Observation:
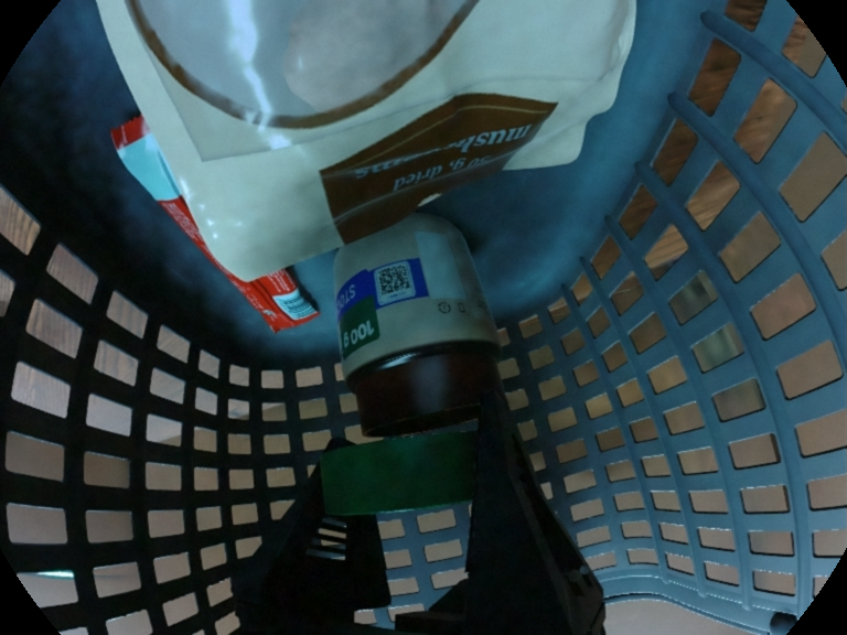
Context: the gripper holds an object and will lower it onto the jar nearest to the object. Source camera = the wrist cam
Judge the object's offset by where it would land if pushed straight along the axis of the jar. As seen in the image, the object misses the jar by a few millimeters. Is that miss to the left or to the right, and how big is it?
To the left, 11 mm

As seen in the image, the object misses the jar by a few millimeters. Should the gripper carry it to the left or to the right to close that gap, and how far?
To the right, 11 mm

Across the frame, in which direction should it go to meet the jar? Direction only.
right

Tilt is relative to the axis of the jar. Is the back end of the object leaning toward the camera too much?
Yes

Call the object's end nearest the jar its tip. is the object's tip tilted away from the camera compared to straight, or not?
yes

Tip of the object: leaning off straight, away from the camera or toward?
Away

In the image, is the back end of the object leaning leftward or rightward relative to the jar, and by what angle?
Leftward, 4°
